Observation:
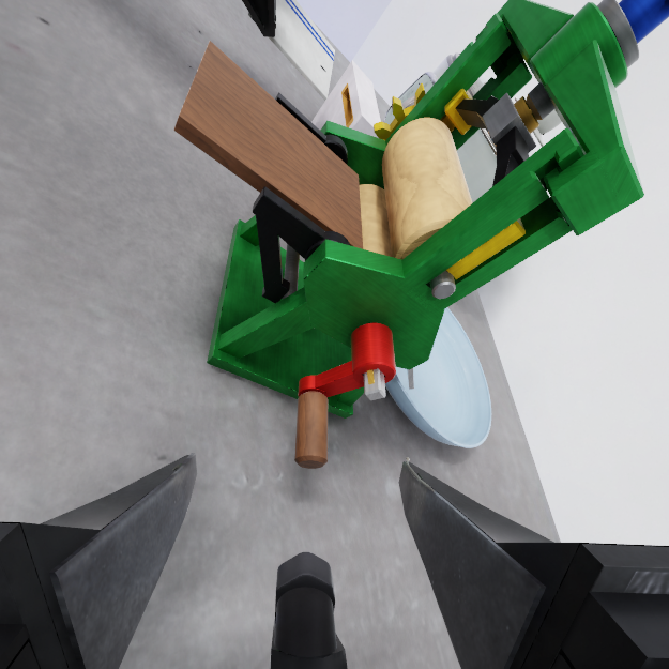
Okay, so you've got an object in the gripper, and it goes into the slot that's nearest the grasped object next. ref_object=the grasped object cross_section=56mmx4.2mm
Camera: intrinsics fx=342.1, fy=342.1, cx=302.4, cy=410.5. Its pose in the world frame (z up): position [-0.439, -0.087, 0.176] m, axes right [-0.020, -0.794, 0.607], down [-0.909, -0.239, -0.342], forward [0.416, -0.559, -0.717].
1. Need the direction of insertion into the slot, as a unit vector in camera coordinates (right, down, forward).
[0.79, 0.23, 0.56]

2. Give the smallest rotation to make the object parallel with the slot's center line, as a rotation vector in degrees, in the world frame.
[-5, 0, -5]

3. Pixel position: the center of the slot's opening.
(347, 105)

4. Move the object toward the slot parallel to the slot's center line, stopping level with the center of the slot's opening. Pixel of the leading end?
(346, 92)

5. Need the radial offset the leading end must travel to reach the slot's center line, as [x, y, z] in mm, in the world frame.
[-23.7, -0.2, -1.0]

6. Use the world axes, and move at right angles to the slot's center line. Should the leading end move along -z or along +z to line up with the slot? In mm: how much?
1.0 mm -z

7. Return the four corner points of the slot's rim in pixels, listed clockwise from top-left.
(347, 86), (352, 117), (346, 125), (342, 94)

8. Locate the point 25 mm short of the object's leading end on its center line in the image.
(313, 55)

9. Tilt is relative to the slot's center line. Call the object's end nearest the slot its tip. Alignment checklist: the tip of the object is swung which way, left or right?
left

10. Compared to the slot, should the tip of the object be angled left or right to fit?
Right.

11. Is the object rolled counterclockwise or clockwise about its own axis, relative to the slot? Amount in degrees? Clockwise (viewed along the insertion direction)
21 degrees clockwise

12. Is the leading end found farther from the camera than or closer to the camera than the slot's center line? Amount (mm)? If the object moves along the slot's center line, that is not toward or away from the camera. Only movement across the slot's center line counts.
Hard to tell from this view: somewhere between 17.0 mm farther and 30.0 mm farther. I'd look again from closer, or from another side.

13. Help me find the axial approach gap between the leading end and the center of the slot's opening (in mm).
22.8

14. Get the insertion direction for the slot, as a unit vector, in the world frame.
[0.01, -1.00, 0.00]

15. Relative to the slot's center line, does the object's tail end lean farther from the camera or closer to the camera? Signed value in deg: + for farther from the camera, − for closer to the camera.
-6

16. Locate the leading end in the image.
(330, 76)

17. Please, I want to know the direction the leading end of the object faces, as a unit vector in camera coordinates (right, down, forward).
[0.73, 0.17, 0.66]

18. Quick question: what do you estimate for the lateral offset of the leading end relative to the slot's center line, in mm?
23.7
